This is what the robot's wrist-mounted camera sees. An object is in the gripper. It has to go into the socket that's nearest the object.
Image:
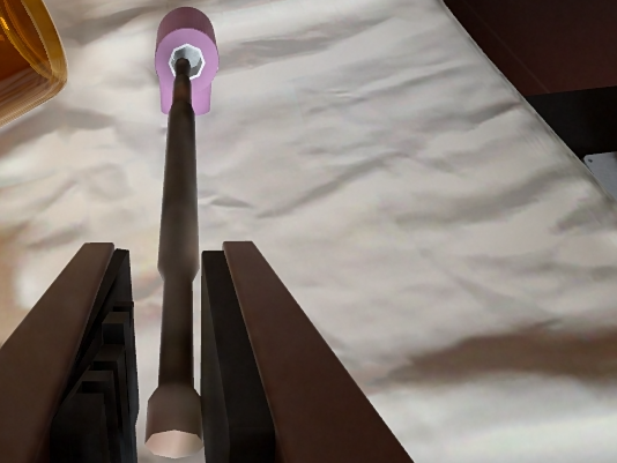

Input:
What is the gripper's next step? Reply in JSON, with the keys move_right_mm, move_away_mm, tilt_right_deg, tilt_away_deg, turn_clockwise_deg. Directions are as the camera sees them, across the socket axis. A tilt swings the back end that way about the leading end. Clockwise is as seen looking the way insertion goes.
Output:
{"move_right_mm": 1.8, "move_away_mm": 0.1, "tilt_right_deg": 1, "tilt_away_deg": 1, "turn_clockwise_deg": 0}
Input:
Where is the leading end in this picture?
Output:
(182, 65)
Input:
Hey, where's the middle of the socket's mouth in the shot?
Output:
(186, 62)
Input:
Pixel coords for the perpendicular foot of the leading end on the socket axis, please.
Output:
(186, 65)
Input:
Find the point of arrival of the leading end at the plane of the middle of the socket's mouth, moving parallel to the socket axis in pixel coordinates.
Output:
(182, 62)
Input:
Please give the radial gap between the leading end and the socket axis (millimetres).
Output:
2
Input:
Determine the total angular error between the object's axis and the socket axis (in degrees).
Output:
2
